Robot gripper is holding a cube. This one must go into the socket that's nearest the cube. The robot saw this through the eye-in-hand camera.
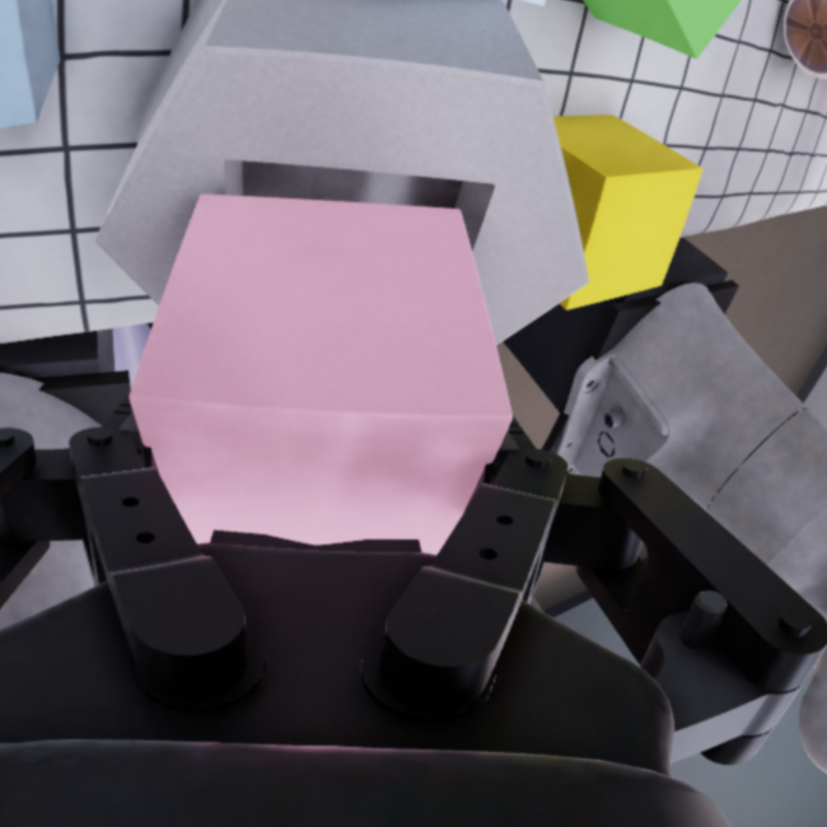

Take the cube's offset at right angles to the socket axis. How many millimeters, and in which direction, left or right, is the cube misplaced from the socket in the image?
7 mm, left
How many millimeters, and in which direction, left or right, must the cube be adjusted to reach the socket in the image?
7 mm, right
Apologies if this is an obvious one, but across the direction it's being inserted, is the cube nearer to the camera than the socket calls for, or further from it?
further
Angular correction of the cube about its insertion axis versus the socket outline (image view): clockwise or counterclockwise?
clockwise
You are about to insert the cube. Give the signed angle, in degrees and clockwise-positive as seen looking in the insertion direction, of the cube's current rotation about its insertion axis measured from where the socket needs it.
-2°
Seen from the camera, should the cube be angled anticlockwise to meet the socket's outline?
No
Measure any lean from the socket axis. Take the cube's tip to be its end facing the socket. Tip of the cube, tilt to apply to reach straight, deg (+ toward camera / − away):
9°
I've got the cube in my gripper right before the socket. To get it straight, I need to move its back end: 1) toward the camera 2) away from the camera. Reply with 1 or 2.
2
